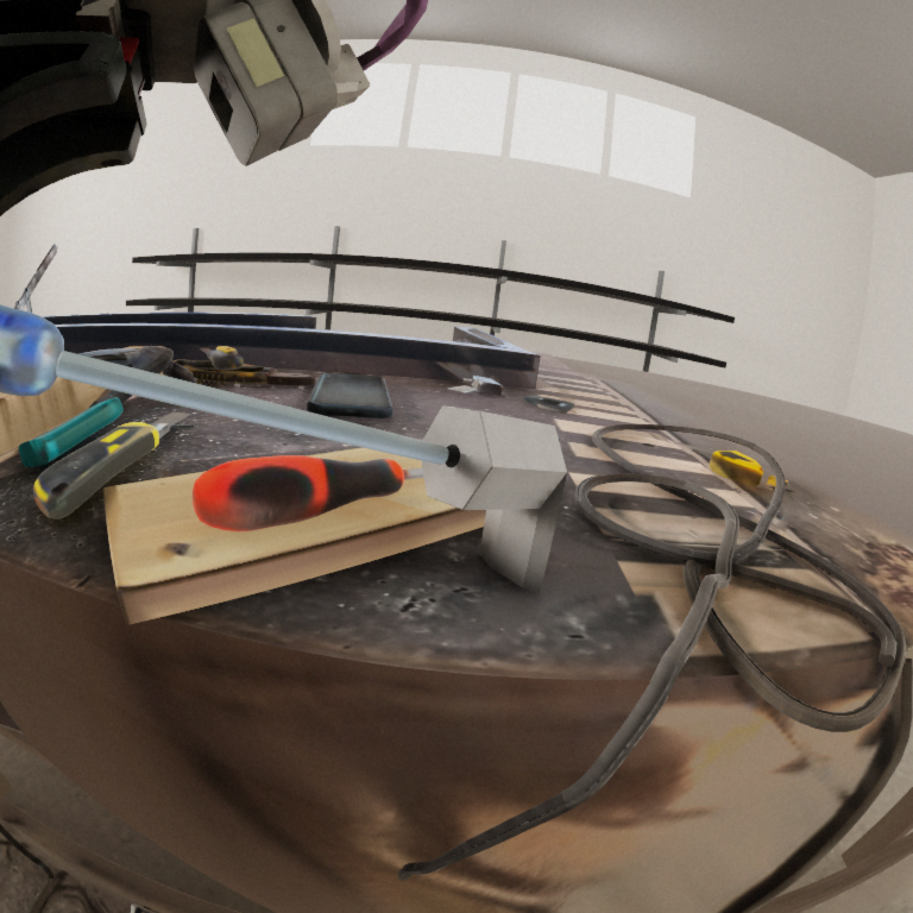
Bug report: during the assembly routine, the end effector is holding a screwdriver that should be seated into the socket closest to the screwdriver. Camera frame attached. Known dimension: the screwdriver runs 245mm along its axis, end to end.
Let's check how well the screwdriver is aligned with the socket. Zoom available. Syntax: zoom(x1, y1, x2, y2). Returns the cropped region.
zoom(380, 390, 500, 510)
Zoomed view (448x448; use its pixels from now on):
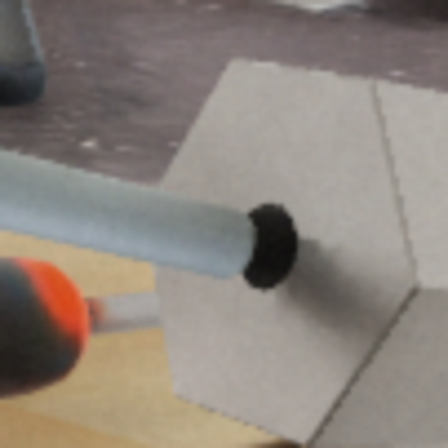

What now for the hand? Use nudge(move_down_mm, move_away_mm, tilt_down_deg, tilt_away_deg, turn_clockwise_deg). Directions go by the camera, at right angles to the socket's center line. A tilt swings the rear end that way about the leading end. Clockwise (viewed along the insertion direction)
nudge(-0.3, 0.1, 7, -9, 0)
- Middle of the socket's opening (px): [266, 246]
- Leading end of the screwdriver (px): [241, 247]
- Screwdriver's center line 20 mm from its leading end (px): [59, 202]
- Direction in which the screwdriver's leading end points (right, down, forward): [0.81, 0.20, 0.55]
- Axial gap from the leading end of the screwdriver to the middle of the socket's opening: 3.4 mm
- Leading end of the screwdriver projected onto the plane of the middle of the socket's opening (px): [267, 249]
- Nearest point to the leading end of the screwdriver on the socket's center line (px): [240, 243]
